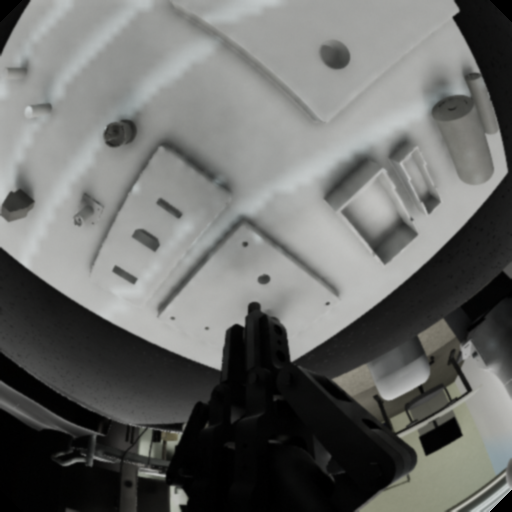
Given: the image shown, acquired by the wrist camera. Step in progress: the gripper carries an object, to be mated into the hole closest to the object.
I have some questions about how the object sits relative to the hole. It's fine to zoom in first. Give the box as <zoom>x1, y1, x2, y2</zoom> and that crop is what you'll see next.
<zoom>210, 230, 310, 330</zoom>
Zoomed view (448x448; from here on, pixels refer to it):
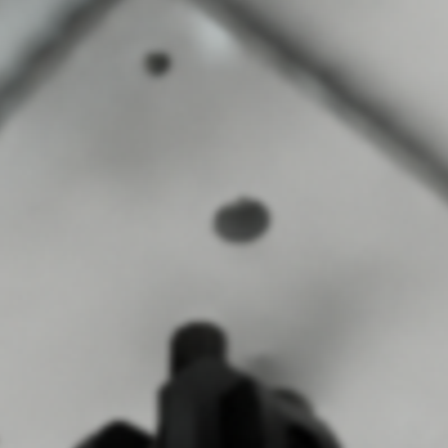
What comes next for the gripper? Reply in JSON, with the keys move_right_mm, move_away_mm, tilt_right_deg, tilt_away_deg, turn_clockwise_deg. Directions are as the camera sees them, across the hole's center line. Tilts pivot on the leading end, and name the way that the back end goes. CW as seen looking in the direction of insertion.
{"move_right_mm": 9.2, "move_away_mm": -4.7, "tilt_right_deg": 6, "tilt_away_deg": 0, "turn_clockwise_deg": 0}
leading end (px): (198, 338)
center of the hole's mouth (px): (241, 221)
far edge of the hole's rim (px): (244, 242)
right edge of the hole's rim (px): (270, 217)
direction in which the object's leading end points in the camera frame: [0.00, -0.58, 0.81]
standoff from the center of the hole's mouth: 19 mm
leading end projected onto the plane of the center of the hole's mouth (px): (187, 252)
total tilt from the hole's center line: 6 degrees
